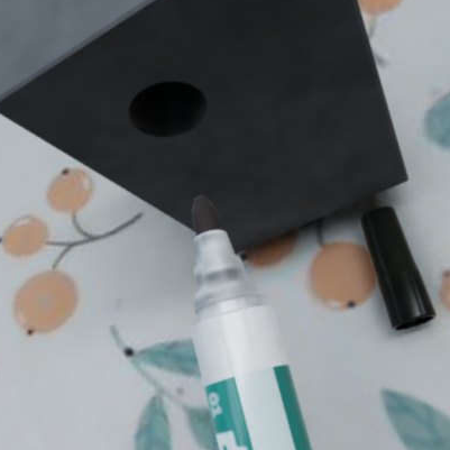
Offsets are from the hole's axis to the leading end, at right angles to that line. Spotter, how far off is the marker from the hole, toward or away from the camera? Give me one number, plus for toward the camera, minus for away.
+6.9 mm
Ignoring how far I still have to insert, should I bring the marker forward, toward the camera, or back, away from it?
I should bring it back.
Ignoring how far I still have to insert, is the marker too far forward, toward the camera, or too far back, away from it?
It's too far forward.
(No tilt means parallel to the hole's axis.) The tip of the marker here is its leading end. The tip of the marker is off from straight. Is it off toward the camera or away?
toward
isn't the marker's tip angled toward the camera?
yes
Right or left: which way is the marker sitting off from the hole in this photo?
right
